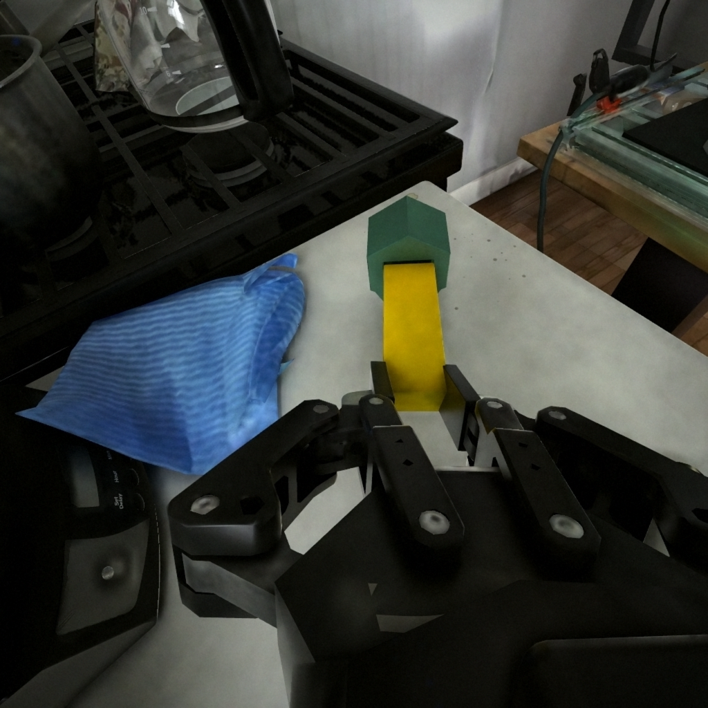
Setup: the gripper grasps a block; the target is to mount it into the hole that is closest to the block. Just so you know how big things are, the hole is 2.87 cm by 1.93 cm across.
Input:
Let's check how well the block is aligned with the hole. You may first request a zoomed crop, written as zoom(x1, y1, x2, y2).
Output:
zoom(290, 210, 550, 470)
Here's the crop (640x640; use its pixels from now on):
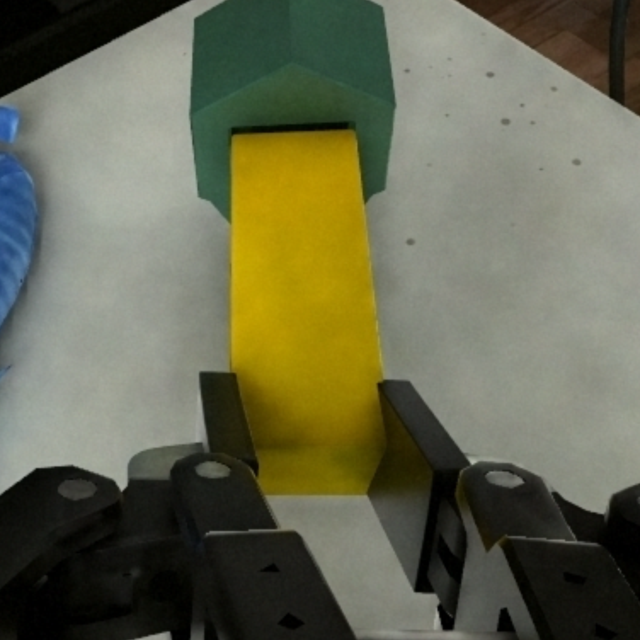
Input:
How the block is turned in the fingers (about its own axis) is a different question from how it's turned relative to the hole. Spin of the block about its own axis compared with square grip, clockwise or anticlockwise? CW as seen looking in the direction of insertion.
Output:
anticlockwise
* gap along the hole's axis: 2 mm
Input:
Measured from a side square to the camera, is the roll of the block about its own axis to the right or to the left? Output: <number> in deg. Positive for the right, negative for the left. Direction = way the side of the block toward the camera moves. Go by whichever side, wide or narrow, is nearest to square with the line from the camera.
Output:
+3.3
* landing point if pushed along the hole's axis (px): (292, 154)
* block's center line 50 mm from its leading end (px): (300, 329)
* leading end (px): (292, 160)
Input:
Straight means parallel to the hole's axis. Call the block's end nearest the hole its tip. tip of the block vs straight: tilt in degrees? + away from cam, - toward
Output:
+2.7°
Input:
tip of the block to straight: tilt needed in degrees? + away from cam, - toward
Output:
-2.7°
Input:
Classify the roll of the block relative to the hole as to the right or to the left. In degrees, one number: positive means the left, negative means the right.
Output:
-0.8
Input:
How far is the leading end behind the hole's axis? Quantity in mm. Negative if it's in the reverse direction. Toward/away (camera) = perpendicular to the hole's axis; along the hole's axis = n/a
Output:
0
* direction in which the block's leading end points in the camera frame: [0.05, -0.80, 0.60]
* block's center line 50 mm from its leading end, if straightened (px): (299, 336)
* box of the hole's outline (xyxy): [227, 121, 356, 187]
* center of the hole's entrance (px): (291, 155)
